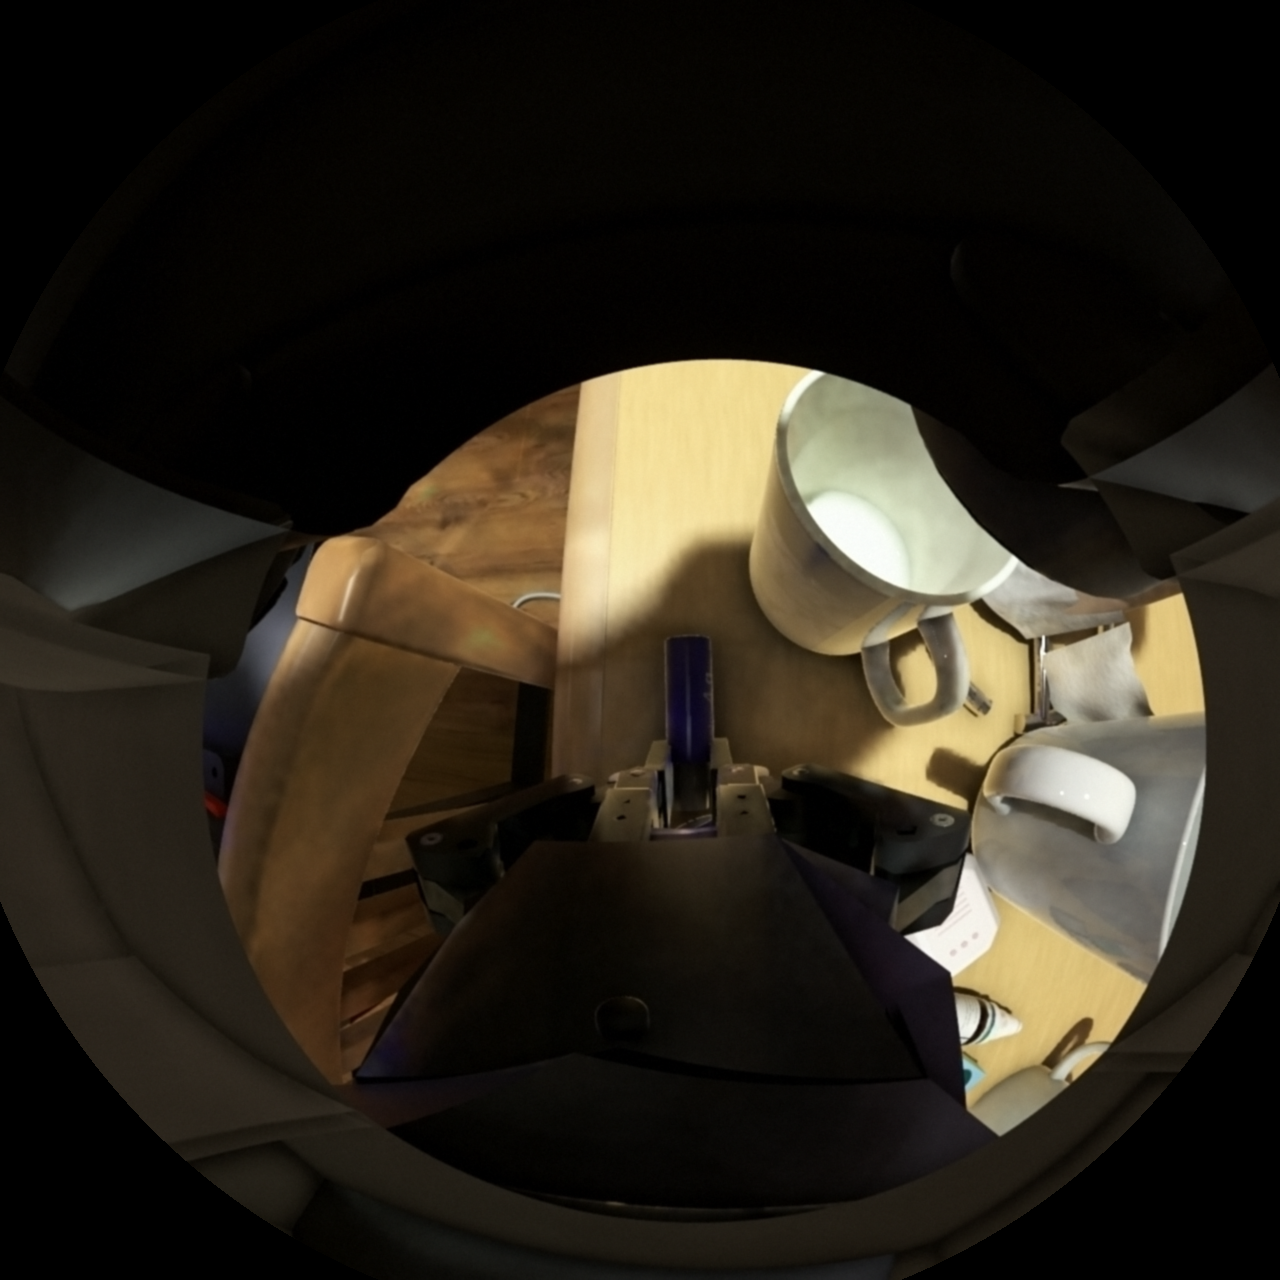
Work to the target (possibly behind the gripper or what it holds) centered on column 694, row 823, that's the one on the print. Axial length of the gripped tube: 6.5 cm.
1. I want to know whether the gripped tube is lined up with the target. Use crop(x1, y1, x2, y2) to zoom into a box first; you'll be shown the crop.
crop(560, 640, 780, 860)
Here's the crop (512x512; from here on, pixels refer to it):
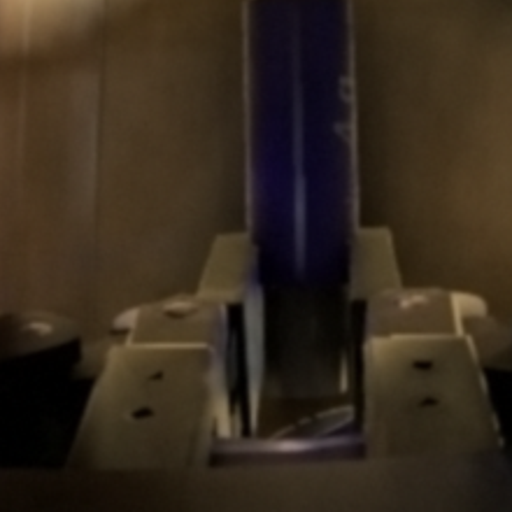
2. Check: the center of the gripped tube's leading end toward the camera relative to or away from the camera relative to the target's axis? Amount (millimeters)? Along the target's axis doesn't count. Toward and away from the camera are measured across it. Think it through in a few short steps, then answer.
Leading end at (305, 391), target at (312, 427)
Gap along the axis ≈ 7.3 mm
Pushed straight in, it lands at (321, 431)
Its miss has a component of 6.7 px toward the camera
Scale that way ≈ 1.15 px/mm
Offset = 6.7 / 1.15 = 5.8 mm
=> 5.8 mm toward
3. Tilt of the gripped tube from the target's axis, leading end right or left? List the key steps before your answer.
Leading end at (305, 391)
50 mm back along its center line: (301, 88)
If it were straight, that would be at (193, 110)
The difference has a component of 107.4 px right
At about 6.07 px/mm, that's 107.4 / 6.07 = 17.7 mm
Its rear end leans asin(17.7 / 50) = 21° that way, so its leading end points left
=> Left
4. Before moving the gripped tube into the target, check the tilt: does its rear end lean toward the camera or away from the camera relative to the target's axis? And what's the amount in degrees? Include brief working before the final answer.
If it were straight, the gripped tube would be seen about 81° from end-on
It's seen about 80° from end-on
Its rear end leans 81 - 80 = 1° toward the camera, so its leading end points away from the camera
=> 1° toward
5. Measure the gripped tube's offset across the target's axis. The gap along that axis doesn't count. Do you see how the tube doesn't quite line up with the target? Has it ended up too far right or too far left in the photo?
It's ended up too far right.
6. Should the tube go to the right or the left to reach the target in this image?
The left
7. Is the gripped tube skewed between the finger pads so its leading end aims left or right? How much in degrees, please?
2° left
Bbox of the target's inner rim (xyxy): [270, 409, 353, 445]
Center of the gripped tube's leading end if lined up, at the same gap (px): (296, 389)
